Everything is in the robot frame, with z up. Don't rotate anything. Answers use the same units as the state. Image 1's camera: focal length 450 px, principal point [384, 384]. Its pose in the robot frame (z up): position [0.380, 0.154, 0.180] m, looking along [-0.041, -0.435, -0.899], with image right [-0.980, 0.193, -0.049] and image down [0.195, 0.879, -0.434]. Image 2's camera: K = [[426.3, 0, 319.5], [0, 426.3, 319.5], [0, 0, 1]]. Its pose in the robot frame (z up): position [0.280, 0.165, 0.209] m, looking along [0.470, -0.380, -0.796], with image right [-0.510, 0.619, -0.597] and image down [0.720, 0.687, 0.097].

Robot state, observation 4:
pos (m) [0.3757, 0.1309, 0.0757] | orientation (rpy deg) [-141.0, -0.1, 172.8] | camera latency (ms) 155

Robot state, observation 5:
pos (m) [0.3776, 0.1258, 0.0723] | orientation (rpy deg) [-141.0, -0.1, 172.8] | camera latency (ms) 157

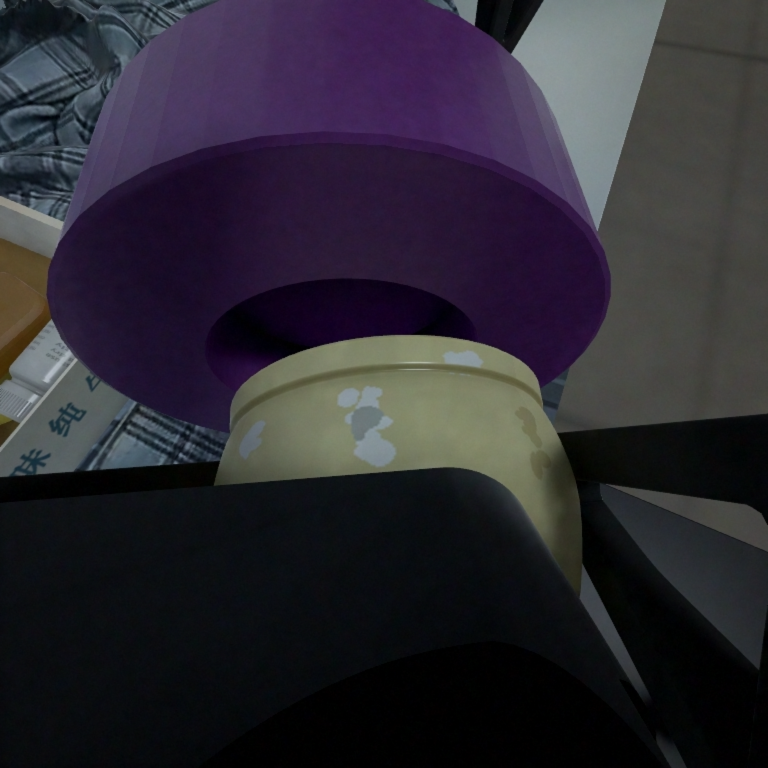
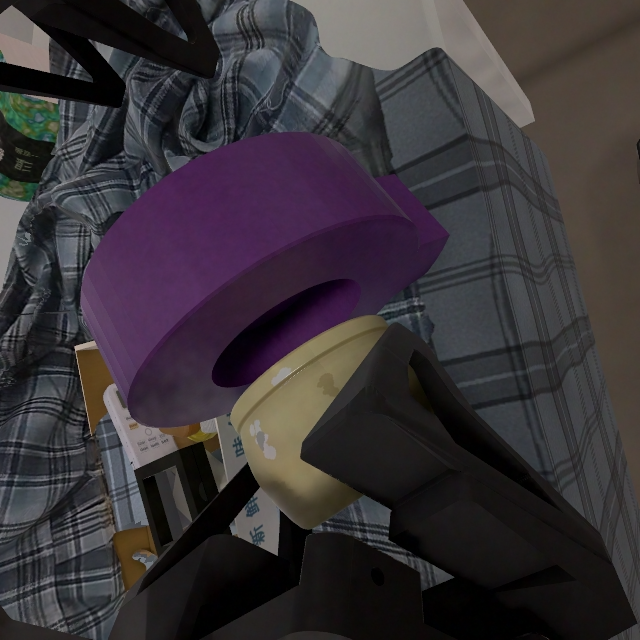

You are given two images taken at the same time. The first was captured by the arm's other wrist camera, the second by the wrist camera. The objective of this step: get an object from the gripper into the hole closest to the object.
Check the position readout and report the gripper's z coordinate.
0.0723 m
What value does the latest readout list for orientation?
[-141.0, -0.1, 172.8]
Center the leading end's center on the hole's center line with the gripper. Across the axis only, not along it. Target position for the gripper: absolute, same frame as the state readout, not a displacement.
[0.3885, 0.1244, 0.0560]
